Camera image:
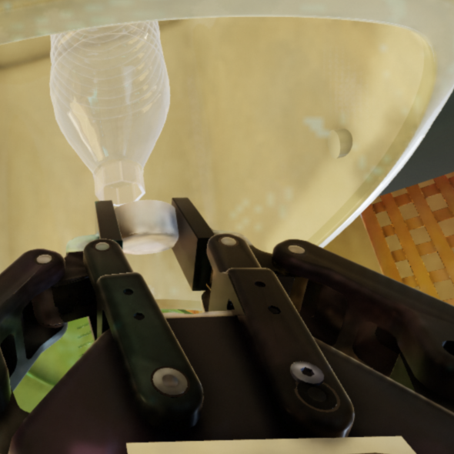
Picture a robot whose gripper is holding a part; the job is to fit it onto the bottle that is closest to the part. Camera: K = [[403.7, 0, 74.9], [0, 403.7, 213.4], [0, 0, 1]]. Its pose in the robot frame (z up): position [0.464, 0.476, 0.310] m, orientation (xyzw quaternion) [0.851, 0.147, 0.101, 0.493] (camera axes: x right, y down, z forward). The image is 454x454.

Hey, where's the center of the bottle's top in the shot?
(120, 193)

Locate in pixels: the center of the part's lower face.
(141, 213)

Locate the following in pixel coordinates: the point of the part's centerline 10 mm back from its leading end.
(144, 235)

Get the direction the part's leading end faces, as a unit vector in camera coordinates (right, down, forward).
[-0.03, -0.92, 0.40]

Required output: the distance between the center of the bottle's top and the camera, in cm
18.8 cm

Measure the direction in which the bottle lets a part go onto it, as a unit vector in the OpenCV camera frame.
[-0.03, -0.87, 0.49]

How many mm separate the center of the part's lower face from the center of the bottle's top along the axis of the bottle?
16.6 mm

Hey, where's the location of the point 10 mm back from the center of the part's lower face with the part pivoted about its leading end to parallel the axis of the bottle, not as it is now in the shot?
(144, 234)

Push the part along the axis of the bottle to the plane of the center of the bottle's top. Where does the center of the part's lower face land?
(137, 180)

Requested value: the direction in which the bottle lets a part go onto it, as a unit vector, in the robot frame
[0.00, 0.00, -1.00]

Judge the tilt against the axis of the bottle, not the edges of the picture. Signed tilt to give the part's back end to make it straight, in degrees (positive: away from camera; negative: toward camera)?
-6°

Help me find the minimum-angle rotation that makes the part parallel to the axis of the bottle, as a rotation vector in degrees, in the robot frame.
[-6, -2, 0]

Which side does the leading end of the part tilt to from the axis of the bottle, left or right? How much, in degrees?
1° right

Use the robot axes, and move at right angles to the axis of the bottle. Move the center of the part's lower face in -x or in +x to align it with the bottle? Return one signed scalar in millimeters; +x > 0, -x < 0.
-2.4

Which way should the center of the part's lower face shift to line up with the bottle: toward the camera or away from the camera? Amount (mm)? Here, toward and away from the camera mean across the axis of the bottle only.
9.4 mm away

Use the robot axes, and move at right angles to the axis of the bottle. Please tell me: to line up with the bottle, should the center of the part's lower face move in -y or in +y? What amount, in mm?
12.4 mm -y

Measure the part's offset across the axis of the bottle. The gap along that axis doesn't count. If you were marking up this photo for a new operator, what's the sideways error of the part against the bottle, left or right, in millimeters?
Right, 8.4 mm

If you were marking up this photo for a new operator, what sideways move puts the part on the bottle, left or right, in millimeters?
Left, 8.4 mm
